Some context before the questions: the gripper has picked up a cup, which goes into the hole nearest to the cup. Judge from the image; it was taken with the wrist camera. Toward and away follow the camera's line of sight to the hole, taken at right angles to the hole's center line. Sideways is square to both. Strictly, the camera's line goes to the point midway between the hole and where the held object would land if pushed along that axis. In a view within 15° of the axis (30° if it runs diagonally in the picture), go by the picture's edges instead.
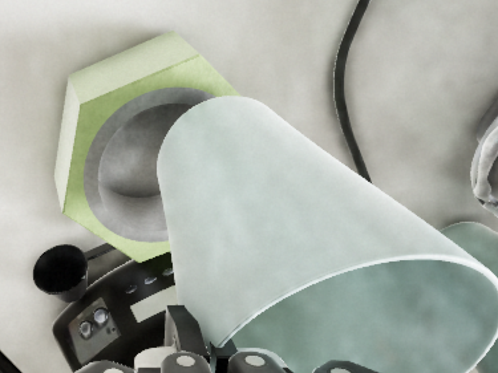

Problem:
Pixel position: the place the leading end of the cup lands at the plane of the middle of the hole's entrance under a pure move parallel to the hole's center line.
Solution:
(208, 144)
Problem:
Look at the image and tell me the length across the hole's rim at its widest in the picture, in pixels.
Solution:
143 px
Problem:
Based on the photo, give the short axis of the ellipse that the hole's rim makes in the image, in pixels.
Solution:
119 px
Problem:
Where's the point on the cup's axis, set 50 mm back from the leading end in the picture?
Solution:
(252, 216)
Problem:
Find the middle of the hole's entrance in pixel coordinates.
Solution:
(165, 172)
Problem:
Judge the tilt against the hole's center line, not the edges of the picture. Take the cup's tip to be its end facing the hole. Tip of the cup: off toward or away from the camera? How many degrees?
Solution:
Toward, 3°
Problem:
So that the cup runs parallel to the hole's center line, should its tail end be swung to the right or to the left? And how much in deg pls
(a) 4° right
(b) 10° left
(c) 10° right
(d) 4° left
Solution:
a
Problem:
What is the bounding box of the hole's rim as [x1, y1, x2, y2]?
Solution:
[97, 103, 232, 230]
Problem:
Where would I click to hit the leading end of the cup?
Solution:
(216, 154)
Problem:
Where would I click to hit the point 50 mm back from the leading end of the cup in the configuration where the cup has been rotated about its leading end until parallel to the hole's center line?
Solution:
(258, 207)
